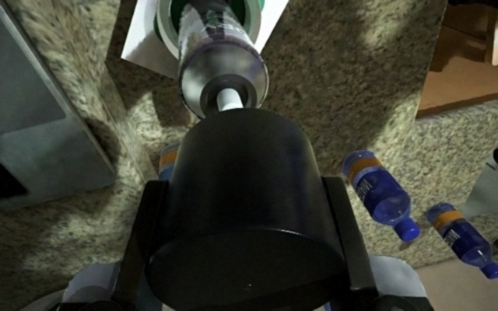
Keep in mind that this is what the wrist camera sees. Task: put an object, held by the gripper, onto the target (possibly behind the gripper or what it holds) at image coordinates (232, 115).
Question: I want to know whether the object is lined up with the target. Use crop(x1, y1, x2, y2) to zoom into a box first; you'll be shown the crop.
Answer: crop(140, 30, 350, 240)
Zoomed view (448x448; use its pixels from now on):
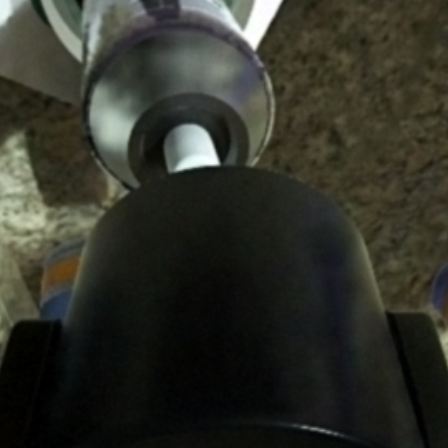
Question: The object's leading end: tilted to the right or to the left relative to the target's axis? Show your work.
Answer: Leading end at (225, 288)
30 mm back along its center line: (226, 431)
If it were straight, that would be at (261, 423)
The difference has a component of 35.1 px to the left
At about 7.04 px/mm, that's 35.1 / 7.04 = 5.0 mm
Its rear end leans asin(5.0 / 30) = 10° that way, so its leading end points to the right
=> Right
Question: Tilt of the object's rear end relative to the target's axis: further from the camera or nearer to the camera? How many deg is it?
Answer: 0°
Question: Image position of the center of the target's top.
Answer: (197, 181)
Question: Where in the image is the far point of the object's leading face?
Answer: (249, 378)
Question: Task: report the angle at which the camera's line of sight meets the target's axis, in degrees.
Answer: 31°
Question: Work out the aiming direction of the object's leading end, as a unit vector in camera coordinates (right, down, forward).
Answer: [-0.02, -0.65, 0.76]
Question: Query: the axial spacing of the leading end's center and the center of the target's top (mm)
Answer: 37.8 mm
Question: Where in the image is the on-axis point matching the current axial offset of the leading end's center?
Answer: (225, 288)
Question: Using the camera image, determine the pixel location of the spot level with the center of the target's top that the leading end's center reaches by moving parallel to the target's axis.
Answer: (196, 180)
